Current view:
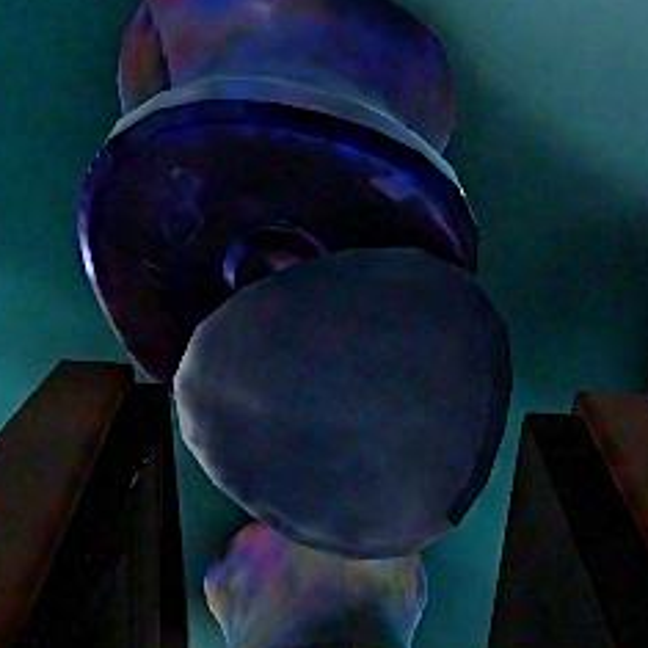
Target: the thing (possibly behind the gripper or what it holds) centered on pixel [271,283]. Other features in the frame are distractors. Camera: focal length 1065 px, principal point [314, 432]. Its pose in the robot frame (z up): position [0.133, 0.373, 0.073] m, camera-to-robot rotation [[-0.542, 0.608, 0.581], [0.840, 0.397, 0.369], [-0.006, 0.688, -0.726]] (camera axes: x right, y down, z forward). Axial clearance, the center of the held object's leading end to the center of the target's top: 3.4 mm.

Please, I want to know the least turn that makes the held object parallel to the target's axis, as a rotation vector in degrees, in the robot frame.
[-11, 18, 0]
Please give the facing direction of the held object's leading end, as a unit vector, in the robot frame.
[0.30, 0.19, -0.93]
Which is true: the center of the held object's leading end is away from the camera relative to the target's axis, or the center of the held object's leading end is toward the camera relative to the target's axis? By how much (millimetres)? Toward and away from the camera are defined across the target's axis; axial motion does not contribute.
away, 6.2 mm
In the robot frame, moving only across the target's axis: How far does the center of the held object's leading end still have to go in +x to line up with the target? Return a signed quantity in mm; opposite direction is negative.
-2.7
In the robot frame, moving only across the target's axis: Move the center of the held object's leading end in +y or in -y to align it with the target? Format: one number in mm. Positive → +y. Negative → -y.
-7.4
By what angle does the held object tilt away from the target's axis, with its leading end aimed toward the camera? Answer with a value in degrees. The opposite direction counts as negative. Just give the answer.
-21
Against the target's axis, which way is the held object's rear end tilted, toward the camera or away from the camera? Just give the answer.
toward
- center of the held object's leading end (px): [350, 403]
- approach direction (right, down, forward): [0.01, -0.69, 0.73]
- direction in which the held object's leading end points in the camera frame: [0.01, -0.38, 0.92]
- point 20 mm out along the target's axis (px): [255, 544]
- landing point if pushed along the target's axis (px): [349, 366]
